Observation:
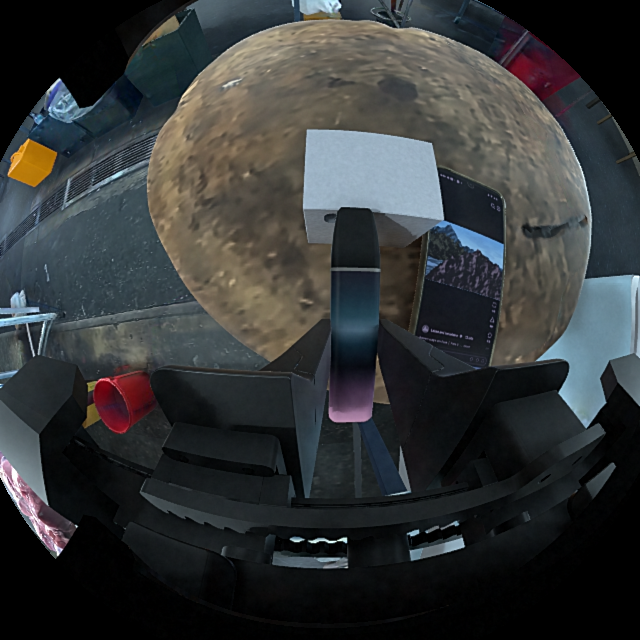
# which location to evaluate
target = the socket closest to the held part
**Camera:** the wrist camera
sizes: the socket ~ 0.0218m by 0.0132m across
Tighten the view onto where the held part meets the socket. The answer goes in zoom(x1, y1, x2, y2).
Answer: zoom(230, 160, 480, 410)
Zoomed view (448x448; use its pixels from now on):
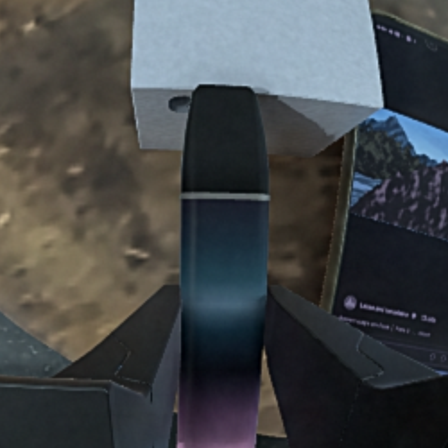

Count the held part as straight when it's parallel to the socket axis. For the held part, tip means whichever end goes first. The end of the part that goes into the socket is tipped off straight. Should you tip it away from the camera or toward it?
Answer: away

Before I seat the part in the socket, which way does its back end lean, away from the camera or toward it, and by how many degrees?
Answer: Away from the camera, by 7 degrees.

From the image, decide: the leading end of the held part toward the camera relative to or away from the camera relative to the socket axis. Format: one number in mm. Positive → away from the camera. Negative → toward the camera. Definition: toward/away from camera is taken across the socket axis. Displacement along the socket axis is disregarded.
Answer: -15.0

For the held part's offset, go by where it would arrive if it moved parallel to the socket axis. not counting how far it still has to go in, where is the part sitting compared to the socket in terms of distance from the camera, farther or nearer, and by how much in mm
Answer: nearer, 15.0 mm

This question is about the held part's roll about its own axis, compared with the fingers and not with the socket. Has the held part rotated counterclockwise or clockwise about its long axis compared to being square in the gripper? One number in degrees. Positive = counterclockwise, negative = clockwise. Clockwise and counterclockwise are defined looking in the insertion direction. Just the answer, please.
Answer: -1

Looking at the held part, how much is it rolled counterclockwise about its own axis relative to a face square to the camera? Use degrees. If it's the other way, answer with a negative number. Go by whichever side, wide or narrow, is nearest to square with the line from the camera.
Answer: -8
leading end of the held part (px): (223,87)
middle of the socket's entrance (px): (207,105)
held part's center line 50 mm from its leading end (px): (222,289)
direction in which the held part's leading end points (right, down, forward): [0.00, -0.99, -0.17]

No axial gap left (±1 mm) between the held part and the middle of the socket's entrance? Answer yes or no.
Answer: yes
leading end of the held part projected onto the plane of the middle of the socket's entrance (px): (223,84)
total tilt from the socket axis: 7°
